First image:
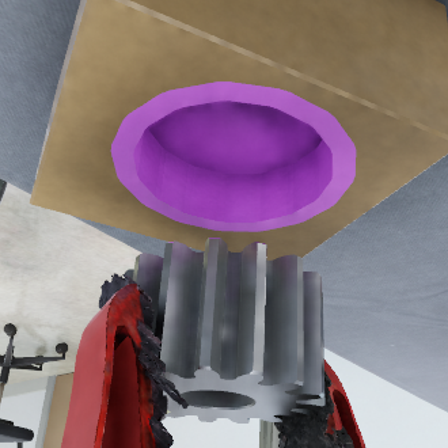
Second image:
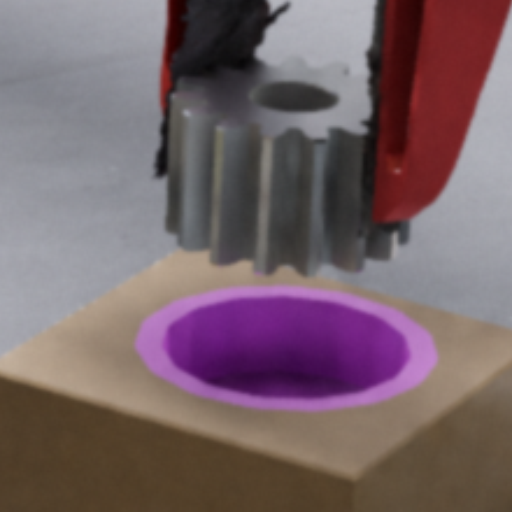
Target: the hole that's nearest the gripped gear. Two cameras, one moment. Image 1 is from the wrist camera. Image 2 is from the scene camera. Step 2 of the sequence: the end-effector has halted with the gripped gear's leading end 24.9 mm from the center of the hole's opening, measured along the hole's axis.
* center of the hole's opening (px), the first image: (232, 171)
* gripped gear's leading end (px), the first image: (223, 286)
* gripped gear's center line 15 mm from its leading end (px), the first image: (219, 352)
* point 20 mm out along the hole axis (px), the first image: (227, 251)
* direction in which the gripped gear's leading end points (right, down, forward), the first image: [0.06, -0.90, 0.43]
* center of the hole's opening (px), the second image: (286, 346)
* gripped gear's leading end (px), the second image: (286, 232)
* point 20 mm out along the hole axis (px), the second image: (291, 242)
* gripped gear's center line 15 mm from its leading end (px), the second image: (291, 151)
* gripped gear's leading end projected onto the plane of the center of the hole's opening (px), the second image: (280, 362)
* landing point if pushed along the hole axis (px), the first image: (230, 189)

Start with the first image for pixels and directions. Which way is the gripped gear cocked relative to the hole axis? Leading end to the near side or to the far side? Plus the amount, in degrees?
1° to the far side

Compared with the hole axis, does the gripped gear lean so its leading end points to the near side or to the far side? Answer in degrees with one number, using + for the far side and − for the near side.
1

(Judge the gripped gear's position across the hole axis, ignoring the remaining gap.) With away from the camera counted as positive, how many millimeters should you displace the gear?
-7.1 mm

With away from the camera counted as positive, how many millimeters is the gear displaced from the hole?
7.1 mm

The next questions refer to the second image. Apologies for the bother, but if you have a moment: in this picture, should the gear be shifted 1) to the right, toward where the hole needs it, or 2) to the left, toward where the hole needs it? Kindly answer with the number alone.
1
